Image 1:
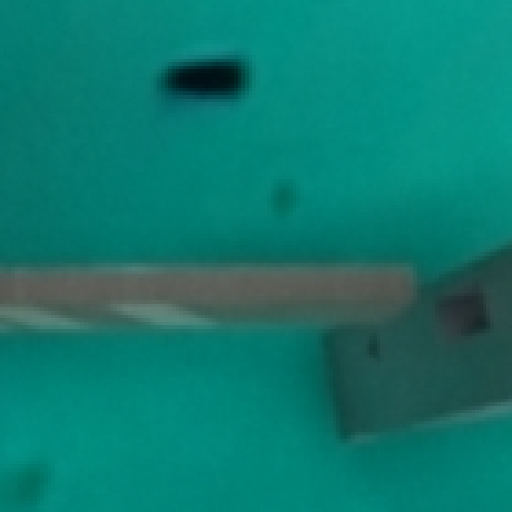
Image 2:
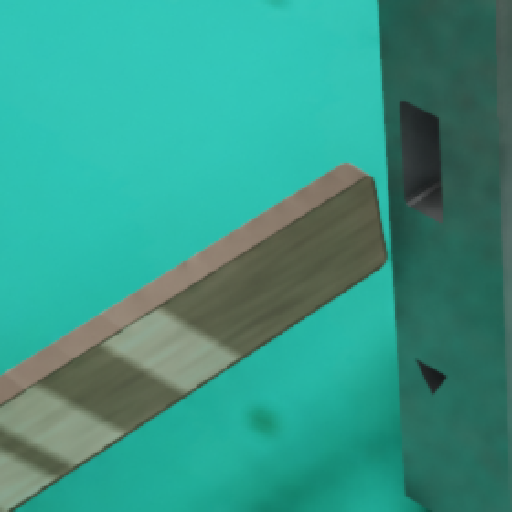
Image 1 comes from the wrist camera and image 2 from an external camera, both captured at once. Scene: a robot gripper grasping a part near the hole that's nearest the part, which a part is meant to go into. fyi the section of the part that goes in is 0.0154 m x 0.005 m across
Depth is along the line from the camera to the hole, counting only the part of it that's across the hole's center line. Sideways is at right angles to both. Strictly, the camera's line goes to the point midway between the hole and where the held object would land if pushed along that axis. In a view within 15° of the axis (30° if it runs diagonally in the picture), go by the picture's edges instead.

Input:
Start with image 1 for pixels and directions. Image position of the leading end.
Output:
[403, 295]
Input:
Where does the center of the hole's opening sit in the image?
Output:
[461, 314]
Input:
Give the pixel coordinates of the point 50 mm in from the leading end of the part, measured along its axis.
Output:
[51, 299]
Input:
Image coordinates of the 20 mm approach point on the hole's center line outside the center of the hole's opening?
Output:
[327, 334]
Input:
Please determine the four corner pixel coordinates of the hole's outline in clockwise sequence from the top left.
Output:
[433, 300], [481, 280], [490, 328], [442, 345]
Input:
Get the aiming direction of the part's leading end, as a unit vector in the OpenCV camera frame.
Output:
[0.98, -0.02, 0.17]
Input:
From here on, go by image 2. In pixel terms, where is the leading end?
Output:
[370, 209]
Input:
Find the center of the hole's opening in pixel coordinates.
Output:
[421, 161]
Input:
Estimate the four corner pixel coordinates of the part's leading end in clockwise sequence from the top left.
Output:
[348, 156], [372, 171], [391, 261], [367, 245]
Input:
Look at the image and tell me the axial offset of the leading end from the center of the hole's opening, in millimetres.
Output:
5.3 mm
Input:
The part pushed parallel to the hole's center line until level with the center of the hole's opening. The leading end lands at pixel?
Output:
[397, 190]
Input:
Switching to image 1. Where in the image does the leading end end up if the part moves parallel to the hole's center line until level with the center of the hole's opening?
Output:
[436, 290]
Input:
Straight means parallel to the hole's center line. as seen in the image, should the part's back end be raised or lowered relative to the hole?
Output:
it should be lowered.
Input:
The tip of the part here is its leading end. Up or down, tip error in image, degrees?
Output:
Down 7°
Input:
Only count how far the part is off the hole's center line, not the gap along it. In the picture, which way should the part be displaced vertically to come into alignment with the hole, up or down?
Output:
Down
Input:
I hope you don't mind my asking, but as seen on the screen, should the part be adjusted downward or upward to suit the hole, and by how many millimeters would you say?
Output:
Downward, 3.8 mm
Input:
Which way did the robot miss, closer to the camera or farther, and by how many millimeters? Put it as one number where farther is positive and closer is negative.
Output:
+7.2 mm
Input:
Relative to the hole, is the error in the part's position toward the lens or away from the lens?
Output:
Away from the lens
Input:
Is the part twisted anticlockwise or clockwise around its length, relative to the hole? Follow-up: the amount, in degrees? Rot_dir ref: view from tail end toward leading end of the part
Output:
anticlockwise, 4°
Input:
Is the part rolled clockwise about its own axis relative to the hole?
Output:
no
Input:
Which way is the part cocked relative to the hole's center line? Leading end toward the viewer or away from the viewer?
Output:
toward
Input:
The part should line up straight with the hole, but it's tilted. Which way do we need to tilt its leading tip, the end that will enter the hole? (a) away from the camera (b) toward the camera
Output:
a
